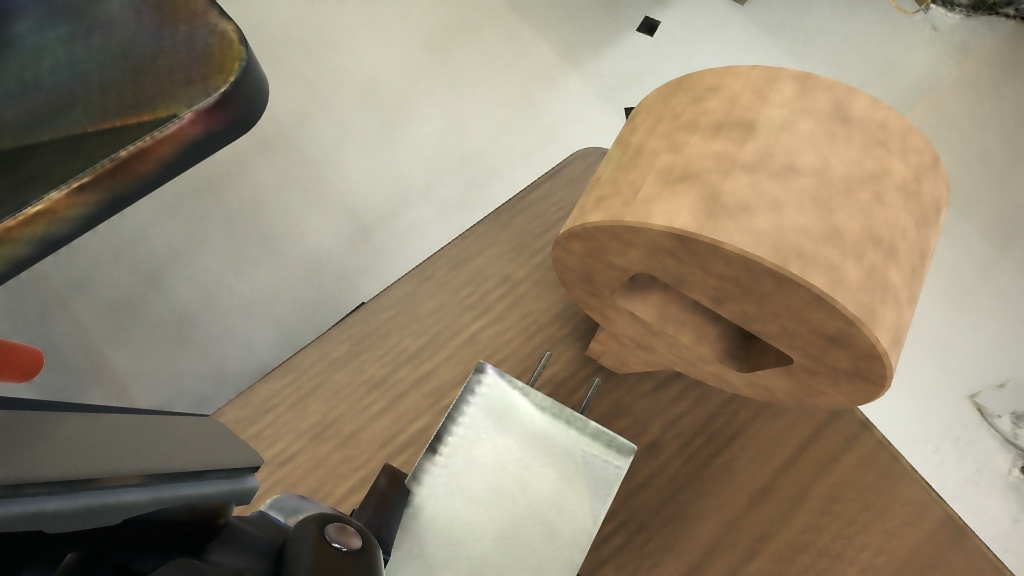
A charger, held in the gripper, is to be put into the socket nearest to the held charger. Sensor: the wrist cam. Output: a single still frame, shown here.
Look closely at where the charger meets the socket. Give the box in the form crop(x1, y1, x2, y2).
crop(340, 26, 890, 576)
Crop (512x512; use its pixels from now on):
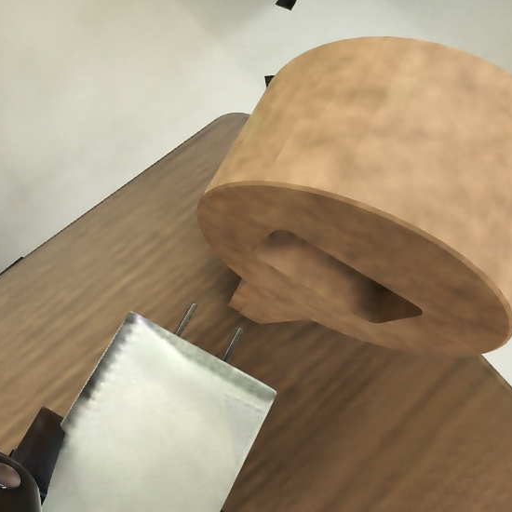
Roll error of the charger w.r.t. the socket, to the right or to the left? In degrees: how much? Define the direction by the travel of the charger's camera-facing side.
Left, 1 degree
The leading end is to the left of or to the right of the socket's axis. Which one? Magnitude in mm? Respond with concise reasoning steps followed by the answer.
Leading end at (216, 316), socket at (329, 279)
Gap along the axis ≈ 21.1 mm
Pushed straight in, it lands at (255, 243)
Its miss has a component of 82.5 px to the left
Scale that way ≈ 4.18 px/mm
Offset = 82.5 / 4.18 = 19.7 mm
Answer: Left, 19.7 mm
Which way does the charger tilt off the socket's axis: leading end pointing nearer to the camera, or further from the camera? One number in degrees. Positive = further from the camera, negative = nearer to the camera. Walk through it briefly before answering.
If it were straight, the charger would be seen about 77° from end-on
It's seen about 82° from end-on
Its tail end leans 82 - 77 = 5° further from the camera, so its leading end points nearer to the camera
Answer: -5
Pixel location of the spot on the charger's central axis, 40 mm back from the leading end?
(131, 473)
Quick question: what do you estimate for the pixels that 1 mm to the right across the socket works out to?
4.4
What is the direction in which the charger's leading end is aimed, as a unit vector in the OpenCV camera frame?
[0.50, -0.84, 0.21]
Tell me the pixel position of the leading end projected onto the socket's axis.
(293, 356)
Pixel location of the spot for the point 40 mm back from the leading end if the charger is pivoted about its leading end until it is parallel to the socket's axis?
(131, 475)
